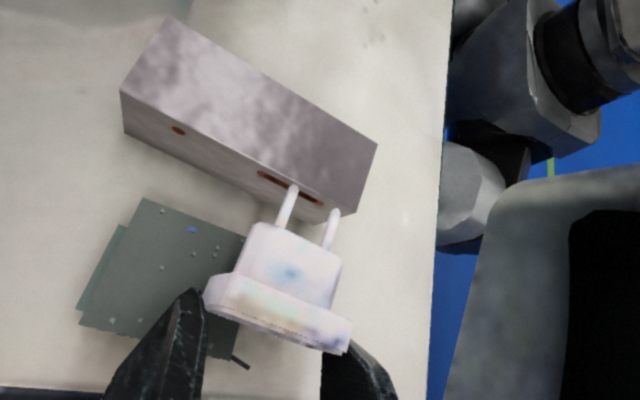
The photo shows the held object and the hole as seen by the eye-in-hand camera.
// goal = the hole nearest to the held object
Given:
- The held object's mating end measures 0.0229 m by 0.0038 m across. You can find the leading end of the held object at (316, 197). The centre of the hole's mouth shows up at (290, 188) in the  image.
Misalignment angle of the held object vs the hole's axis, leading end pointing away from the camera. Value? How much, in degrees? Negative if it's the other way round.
4
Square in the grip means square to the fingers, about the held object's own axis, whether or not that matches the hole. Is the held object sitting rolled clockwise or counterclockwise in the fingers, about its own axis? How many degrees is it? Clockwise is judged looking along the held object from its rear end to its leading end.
3° clockwise
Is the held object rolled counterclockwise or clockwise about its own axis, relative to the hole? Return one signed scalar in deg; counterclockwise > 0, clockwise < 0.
-4
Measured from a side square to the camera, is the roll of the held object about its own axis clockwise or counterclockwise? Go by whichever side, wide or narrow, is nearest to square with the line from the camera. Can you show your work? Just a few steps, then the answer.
Across its leading end, its midline runs from (290, 183) to (340, 211)
Square to the camera, that would run from (287, 187) to (345, 208)
So it's rolled about 24° clockwise
Final answer: Clockwise
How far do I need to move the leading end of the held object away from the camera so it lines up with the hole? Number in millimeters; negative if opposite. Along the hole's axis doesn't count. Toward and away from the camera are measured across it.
6.4
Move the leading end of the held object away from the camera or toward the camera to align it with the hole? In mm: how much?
6.4 mm away
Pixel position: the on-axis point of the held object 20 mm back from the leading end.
(299, 247)
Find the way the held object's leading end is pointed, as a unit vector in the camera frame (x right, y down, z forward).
[0.30, -0.86, 0.41]
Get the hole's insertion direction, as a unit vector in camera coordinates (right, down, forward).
[0.32, -0.88, 0.35]
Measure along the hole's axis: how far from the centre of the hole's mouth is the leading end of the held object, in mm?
2.0 mm
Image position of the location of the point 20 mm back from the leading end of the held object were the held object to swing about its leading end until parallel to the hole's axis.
(297, 248)
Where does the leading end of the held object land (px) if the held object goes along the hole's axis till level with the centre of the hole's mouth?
(318, 192)
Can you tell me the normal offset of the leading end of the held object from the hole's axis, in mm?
12.0
